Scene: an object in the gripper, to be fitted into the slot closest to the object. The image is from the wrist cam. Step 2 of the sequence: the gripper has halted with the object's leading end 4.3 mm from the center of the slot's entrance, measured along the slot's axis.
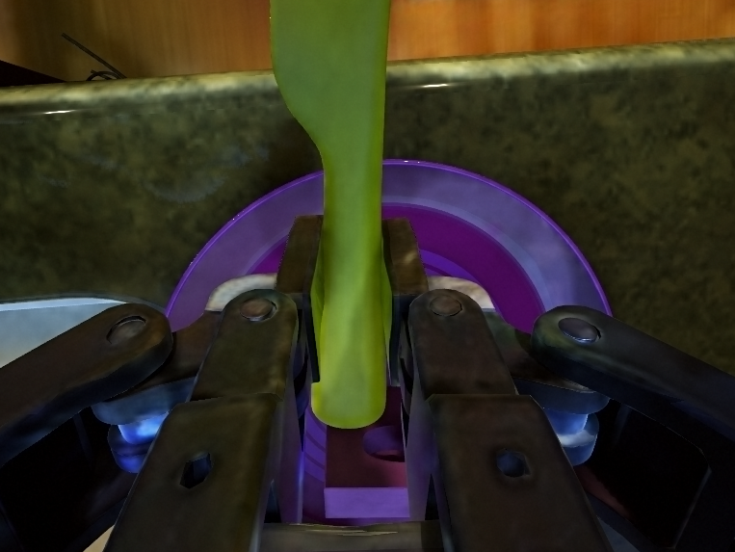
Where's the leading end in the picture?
(348, 424)
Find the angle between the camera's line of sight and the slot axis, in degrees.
23°
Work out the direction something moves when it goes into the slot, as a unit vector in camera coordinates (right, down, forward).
[-0.04, 0.77, 0.64]
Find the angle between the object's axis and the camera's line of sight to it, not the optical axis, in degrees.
35°
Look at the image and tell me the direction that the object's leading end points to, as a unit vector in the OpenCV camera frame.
[-0.03, 0.88, 0.48]
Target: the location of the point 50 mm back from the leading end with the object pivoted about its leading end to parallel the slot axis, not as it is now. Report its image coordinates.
(351, 331)
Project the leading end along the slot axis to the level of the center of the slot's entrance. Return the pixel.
(348, 430)
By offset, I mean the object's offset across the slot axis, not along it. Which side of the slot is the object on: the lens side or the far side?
the far side
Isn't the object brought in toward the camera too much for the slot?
No
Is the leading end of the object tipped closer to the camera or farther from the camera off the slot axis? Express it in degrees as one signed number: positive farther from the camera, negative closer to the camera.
-10
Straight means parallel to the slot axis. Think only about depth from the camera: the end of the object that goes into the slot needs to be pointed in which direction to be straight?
Away from the camera
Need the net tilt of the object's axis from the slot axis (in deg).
11°
